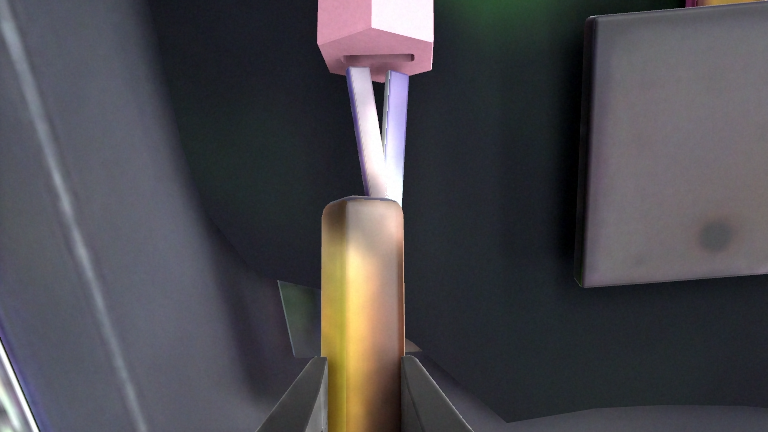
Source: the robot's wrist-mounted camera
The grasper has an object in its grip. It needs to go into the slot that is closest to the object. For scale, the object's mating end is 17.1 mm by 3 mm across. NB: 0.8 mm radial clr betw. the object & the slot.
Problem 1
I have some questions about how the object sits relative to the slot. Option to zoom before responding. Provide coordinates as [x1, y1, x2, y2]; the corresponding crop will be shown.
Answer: [260, 20, 550, 310]
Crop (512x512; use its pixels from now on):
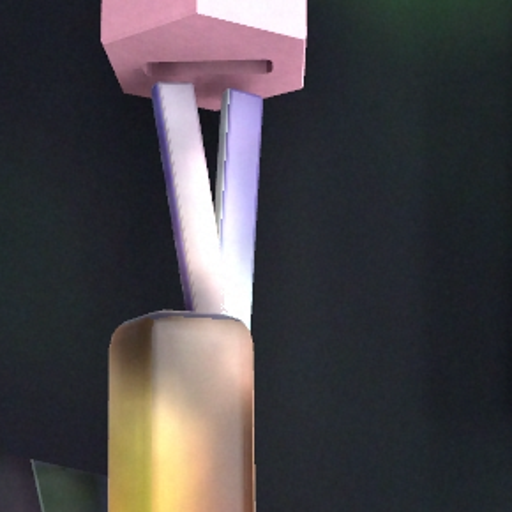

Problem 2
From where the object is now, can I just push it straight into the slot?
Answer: No. Roll the object 30 degrees counterclockwise, as seen from its back end. Then push it straight in.

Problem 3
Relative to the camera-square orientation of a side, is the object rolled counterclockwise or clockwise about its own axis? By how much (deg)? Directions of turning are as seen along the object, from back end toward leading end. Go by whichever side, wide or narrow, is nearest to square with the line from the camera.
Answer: 26 degrees clockwise
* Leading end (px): (208, 85)
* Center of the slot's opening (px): (207, 68)
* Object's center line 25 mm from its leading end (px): (208, 256)
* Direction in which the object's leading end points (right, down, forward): [0.00, -0.99, 0.11]
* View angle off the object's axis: 67 degrees
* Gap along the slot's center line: 2 mm
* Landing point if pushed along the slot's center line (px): (208, 69)
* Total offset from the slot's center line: 0 mm
